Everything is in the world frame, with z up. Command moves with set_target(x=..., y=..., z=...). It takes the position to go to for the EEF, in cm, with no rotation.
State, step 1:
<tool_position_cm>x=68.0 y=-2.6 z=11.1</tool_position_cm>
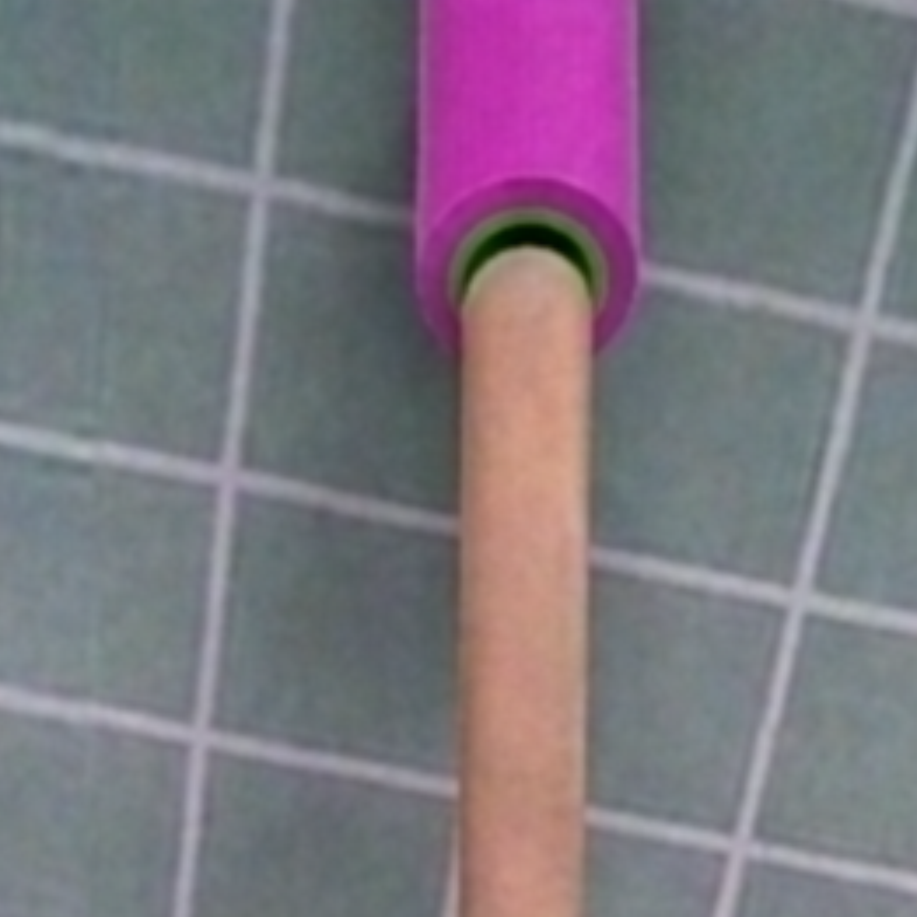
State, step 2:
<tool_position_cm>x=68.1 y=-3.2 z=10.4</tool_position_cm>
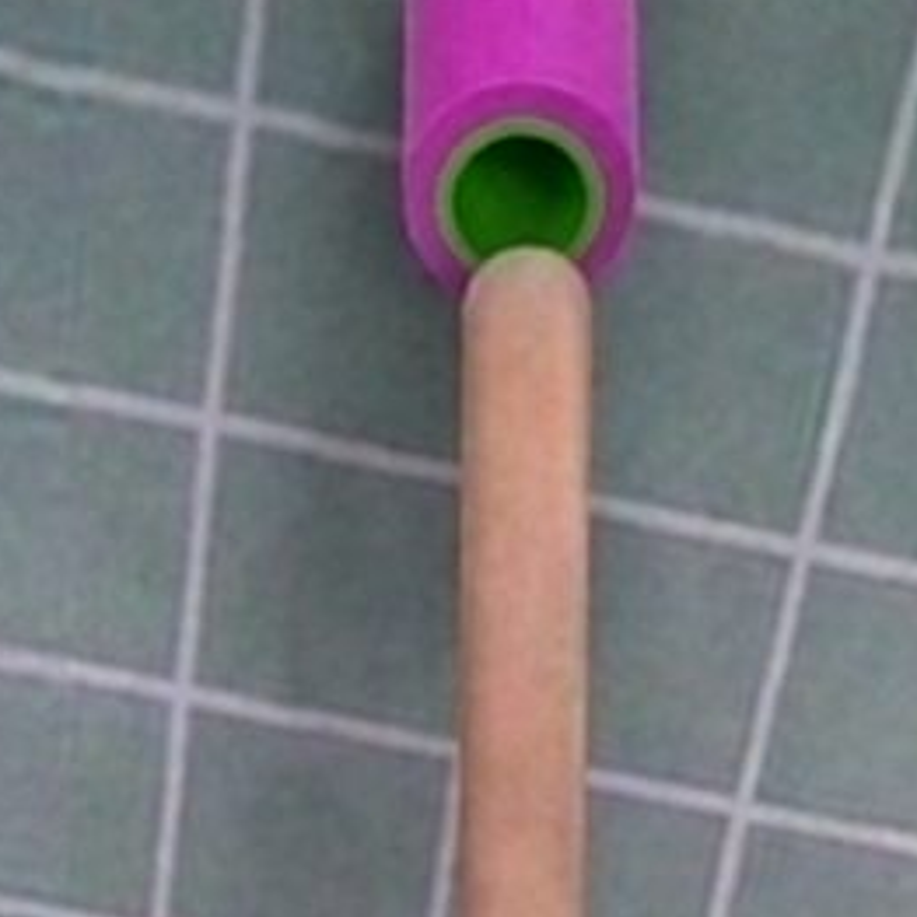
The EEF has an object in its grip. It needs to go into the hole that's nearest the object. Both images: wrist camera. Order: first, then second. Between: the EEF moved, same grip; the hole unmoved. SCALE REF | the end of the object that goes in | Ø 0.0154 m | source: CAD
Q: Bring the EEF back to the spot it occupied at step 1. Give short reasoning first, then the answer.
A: Now at x=68.1 y=-3.2 z=10.4
Move by x=-0.1 y=0.6 z=0.7
x: 68.1 - 0.1 = 68.0
y: -3.2 + 0.6 = -2.6
z: 10.4 + 0.7 = 11.1
So: set_target(x=68.0, y=-2.6, z=11.1)
